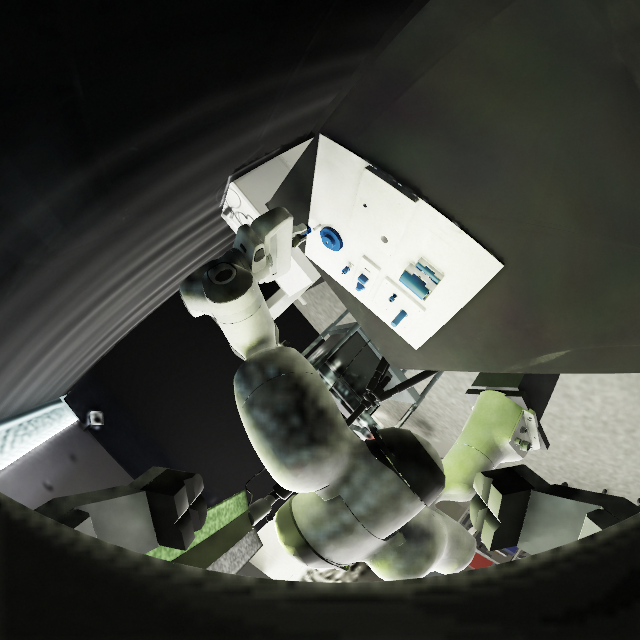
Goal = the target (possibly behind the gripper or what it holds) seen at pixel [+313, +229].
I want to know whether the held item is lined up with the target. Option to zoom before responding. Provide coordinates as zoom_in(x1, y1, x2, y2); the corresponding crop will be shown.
zoom_in(280, 170, 380, 270)
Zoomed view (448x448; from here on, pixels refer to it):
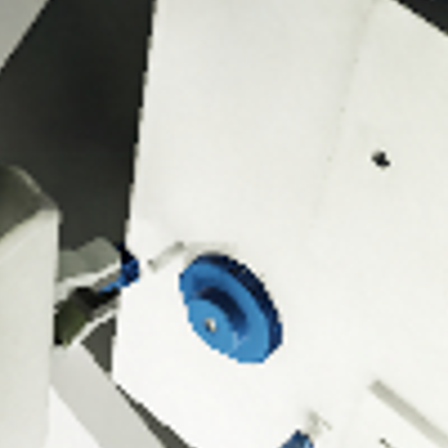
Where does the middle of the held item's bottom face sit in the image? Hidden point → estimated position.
(129, 261)
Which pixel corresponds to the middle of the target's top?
(151, 268)
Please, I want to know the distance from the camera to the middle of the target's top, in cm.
74.3 cm
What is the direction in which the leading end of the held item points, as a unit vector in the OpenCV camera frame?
[0.78, -0.53, 0.33]
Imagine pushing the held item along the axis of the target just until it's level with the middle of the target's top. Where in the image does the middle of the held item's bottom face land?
(142, 252)
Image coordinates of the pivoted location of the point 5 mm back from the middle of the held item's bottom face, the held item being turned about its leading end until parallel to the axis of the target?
(122, 266)
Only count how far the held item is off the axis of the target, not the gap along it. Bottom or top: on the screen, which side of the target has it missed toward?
top
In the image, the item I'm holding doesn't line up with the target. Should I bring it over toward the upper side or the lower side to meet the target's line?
lower
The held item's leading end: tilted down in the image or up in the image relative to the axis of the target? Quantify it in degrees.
Unclear from this view: somewhere between 14.0 degrees up and 15.0 degrees down. I'd look again from closer, or from another side.
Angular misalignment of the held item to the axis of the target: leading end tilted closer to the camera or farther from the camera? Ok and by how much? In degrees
Can't tell exactly from this view: probably between 30.0 degrees closer and 1.0 degrees closer. I'd look again from closer, or from another side.
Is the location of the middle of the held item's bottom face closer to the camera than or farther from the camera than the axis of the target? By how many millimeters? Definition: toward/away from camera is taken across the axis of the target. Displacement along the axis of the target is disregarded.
Hard to tell from this view: somewhere between 15.0 mm closer and 3.0 mm farther. A closer look or another angle would help.
